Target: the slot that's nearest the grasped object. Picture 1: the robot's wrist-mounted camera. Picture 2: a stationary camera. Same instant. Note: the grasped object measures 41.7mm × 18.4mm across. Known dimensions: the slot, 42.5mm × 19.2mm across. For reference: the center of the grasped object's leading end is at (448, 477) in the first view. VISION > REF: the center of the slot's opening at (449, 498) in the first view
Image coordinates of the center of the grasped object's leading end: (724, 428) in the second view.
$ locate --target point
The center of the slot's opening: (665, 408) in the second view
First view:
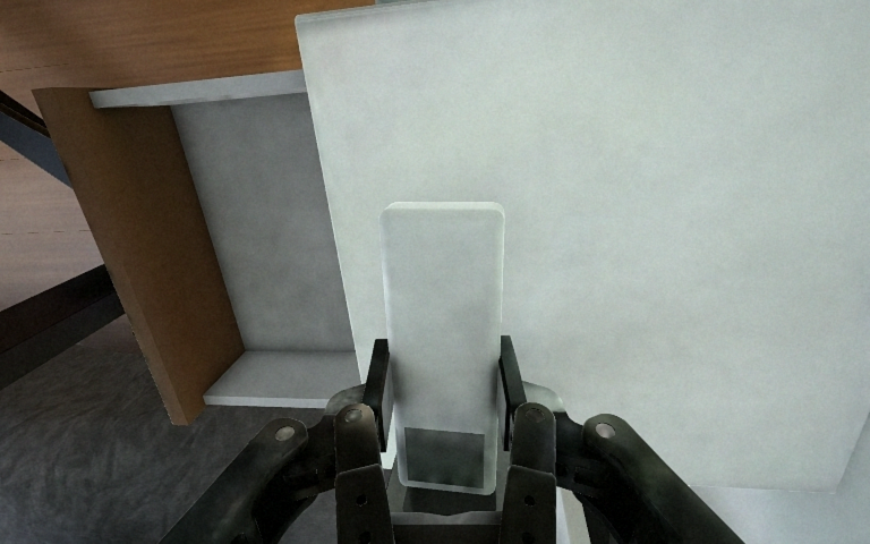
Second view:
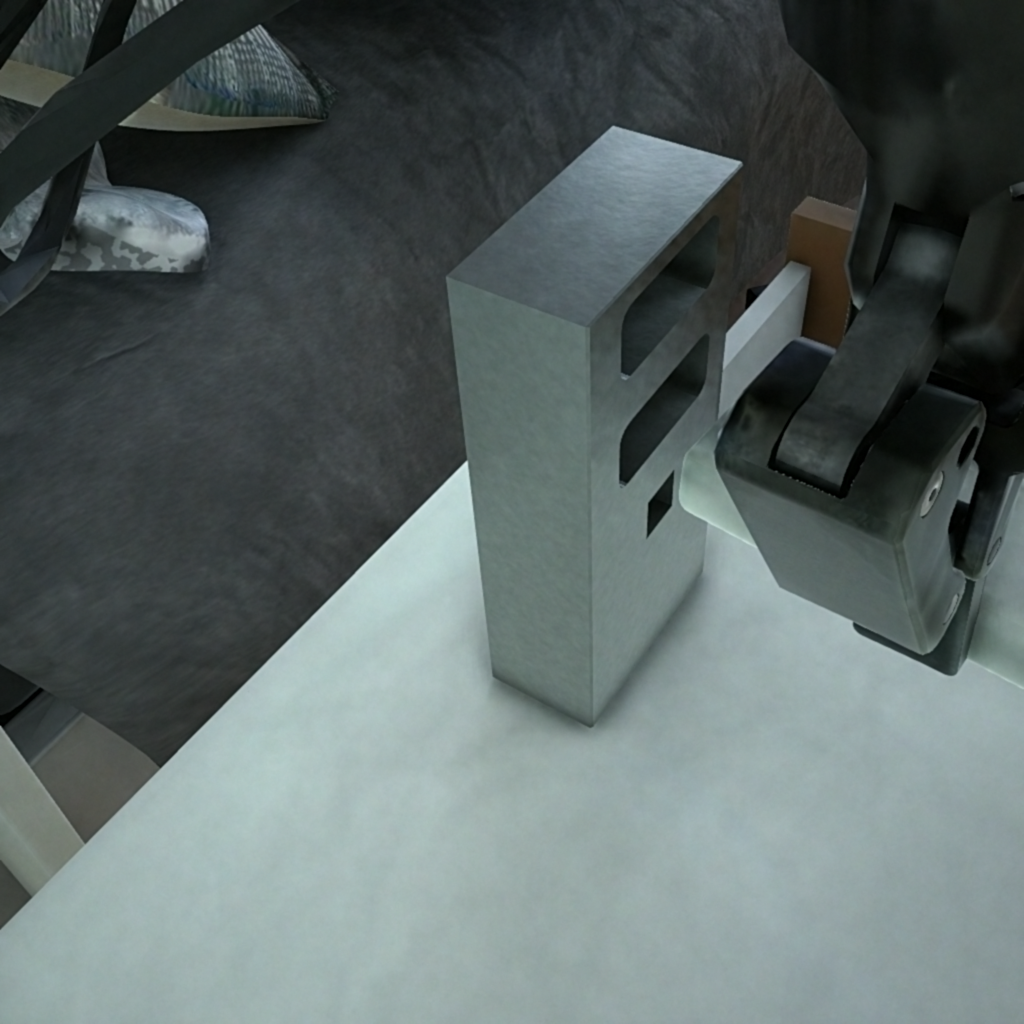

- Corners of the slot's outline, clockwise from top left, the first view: (409, 478), (496, 482), (496, 520), (400, 515)
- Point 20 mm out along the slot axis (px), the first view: (445, 466)
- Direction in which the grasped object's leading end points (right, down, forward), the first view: [0.03, 0.93, 0.36]
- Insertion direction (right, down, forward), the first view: [0.11, 0.92, 0.38]
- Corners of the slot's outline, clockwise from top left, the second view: (710, 325), (705, 387), (618, 494), (619, 433)
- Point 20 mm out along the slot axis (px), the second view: (744, 439)
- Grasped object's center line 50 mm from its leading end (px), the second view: (932, 530)
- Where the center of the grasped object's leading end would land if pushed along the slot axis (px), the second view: (664, 405)
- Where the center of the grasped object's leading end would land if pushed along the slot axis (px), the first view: (451, 501)
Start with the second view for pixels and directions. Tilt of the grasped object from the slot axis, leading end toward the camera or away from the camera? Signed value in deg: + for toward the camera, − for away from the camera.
-1
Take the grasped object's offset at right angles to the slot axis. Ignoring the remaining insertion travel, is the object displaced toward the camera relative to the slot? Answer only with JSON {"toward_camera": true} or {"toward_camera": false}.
{"toward_camera": true}
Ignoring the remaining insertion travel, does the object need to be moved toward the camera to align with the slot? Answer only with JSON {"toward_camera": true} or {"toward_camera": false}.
{"toward_camera": false}
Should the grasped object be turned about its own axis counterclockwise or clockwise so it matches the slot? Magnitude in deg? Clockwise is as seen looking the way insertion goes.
Counterclockwise, 1°
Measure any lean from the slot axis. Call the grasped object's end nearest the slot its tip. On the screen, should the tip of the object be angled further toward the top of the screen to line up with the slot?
No
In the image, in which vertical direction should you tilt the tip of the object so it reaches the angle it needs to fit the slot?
Down
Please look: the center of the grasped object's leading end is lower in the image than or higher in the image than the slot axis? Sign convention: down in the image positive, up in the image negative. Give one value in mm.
-0.6
